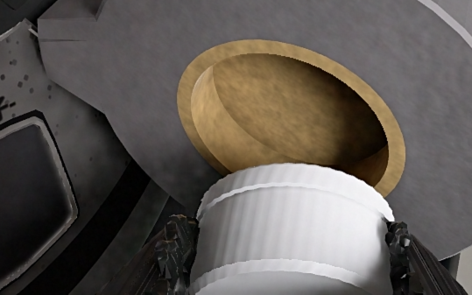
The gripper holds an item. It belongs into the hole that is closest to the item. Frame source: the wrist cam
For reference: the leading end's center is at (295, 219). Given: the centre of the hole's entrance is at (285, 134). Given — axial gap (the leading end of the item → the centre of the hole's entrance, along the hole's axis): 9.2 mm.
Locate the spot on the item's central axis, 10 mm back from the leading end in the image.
(292, 281)
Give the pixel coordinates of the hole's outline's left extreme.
(191, 95)
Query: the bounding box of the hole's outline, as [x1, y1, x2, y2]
[190, 53, 388, 204]
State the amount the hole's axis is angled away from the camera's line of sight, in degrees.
51
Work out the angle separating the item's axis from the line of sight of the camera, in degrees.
60
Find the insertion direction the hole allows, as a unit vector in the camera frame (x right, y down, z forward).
[0.32, -0.57, 0.76]
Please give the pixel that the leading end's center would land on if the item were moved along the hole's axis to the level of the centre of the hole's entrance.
(311, 175)
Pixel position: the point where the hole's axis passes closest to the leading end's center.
(266, 177)
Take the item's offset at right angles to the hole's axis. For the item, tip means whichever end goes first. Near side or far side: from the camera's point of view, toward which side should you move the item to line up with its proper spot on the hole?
Near side
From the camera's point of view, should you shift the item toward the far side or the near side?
The near side
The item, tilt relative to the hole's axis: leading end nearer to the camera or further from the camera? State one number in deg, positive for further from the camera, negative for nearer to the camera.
-1
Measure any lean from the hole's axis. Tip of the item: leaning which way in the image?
Left
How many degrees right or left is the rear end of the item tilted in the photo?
15° right.
